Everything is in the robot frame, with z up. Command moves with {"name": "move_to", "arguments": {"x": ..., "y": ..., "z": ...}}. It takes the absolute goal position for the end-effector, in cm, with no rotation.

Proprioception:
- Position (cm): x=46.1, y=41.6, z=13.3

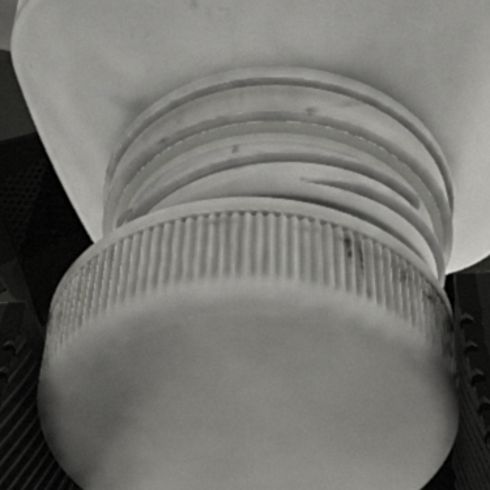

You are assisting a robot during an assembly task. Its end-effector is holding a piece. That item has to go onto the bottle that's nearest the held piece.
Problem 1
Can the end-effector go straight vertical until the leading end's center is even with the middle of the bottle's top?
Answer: {"name": "move_to", "arguments": {"x": 46.1, "y": 41.6, "z": 12.3}}
